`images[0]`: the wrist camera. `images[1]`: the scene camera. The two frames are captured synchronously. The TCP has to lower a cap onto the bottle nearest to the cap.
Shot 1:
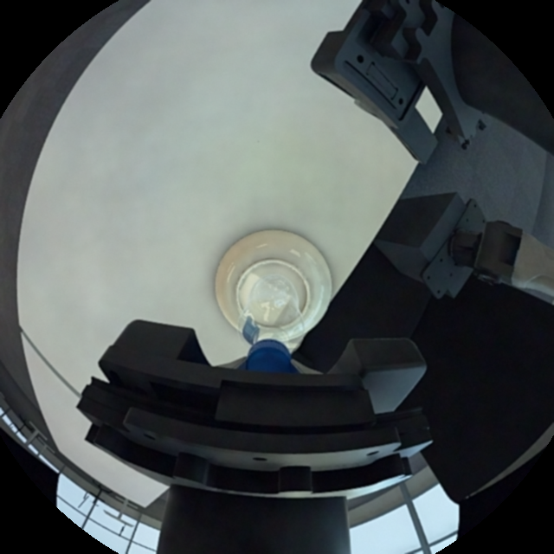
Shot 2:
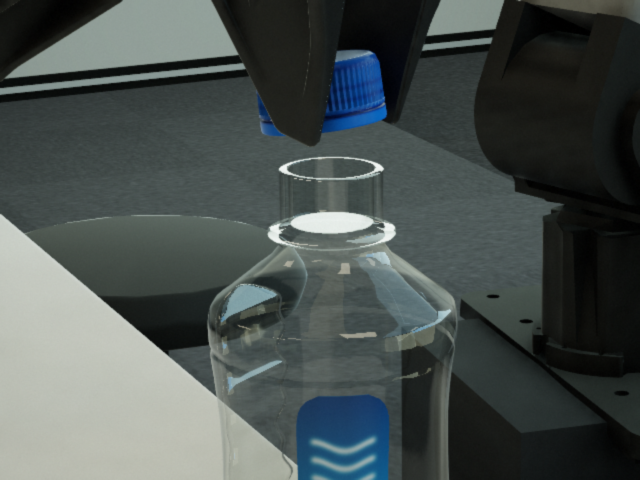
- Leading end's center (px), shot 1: (269, 358)
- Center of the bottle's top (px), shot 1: (269, 352)
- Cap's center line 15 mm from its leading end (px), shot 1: (268, 368)
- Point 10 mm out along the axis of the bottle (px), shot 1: (268, 359)
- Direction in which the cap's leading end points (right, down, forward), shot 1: [0.01, -0.10, 1.00]
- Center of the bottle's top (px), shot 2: (331, 167)
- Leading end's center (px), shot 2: (324, 124)
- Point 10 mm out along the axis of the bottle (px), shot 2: (330, 129)
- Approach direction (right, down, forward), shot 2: [0.01, 0.96, 0.27]
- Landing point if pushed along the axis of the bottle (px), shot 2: (324, 166)
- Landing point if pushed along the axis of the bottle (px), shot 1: (269, 350)
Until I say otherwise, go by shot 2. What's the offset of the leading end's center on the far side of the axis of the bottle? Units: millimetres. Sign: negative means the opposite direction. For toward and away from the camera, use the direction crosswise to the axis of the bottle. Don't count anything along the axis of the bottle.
+1.6
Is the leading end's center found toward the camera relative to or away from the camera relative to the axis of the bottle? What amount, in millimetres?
Away, 1.6 mm
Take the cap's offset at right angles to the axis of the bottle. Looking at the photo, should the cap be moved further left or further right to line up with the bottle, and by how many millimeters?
Further right, 1.6 mm
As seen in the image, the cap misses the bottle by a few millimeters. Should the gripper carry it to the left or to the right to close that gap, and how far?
To the right, 1.6 mm
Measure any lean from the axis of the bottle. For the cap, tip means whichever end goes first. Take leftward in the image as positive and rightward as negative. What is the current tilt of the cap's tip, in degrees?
-7°
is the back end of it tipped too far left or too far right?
left
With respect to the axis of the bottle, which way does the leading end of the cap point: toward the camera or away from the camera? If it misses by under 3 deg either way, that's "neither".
Toward
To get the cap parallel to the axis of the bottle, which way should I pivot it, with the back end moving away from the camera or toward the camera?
Toward
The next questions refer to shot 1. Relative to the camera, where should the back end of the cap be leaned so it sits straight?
Away from the camera
